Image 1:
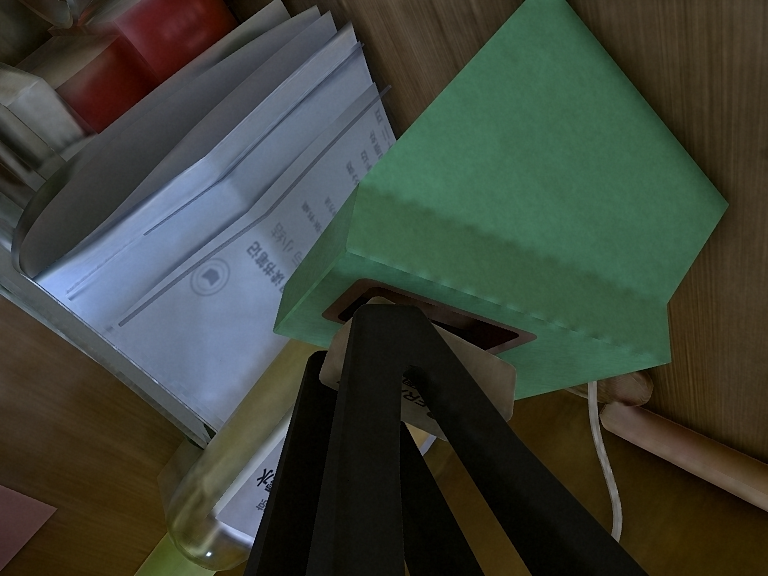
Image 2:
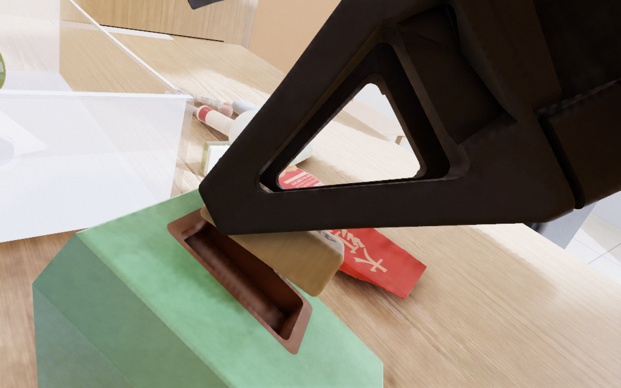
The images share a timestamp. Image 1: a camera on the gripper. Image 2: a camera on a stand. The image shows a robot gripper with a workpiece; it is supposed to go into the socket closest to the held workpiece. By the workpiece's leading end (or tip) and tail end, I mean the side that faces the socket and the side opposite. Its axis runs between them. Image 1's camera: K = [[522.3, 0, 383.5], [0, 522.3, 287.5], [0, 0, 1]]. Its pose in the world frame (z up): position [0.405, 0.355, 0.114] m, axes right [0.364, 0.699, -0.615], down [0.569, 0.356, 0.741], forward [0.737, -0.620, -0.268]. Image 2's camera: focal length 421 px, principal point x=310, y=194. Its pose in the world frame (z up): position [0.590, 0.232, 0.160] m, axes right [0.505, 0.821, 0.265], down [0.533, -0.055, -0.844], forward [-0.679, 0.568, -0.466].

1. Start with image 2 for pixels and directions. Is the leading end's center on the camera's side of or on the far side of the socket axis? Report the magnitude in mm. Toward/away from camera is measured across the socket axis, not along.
Far side, 2.7 mm
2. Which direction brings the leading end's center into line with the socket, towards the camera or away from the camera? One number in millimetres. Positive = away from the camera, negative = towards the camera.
-2.7
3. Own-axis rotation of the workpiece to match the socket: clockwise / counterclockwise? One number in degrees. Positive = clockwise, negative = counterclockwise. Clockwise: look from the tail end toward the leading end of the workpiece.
-1.4
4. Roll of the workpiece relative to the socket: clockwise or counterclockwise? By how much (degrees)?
Clockwise, 1.4 degrees
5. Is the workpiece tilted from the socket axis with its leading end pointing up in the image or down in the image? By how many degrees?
Down, 9.9 degrees
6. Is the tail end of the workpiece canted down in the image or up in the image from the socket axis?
Up
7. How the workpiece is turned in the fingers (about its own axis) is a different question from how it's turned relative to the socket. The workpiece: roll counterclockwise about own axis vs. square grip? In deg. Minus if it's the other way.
-0.2
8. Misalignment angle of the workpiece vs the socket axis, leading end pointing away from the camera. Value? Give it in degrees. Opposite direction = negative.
-8.3
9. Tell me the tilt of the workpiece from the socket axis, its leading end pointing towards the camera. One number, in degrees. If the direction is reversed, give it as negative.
8.3
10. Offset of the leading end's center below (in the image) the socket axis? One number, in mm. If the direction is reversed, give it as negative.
-1.3
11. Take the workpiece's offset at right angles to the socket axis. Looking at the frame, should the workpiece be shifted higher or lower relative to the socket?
Lower
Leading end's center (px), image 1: x=423, y=349
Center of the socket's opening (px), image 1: x=425, y=326
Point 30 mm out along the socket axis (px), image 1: x=409, y=449
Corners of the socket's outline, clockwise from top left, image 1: x=334, y=318, x=373, y=284, x=523, y=335, x=465, y=358
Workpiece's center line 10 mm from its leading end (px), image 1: x=414, y=386
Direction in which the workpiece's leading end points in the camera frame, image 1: [0.24, -0.77, 0.59]
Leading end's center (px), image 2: x=264, y=249
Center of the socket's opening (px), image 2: x=247, y=271
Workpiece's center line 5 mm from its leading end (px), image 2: x=273, y=235
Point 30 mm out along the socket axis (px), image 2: x=320, y=200
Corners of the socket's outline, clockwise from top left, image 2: x=177, y=234, x=215, y=213, x=304, y=301, x=287, y=343
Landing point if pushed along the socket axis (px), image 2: x=247, y=265
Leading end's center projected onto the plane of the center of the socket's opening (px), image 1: x=426, y=322
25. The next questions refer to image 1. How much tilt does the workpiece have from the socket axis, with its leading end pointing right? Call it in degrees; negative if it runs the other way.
5.0
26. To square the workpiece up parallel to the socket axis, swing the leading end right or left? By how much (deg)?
Left, 5.0 degrees
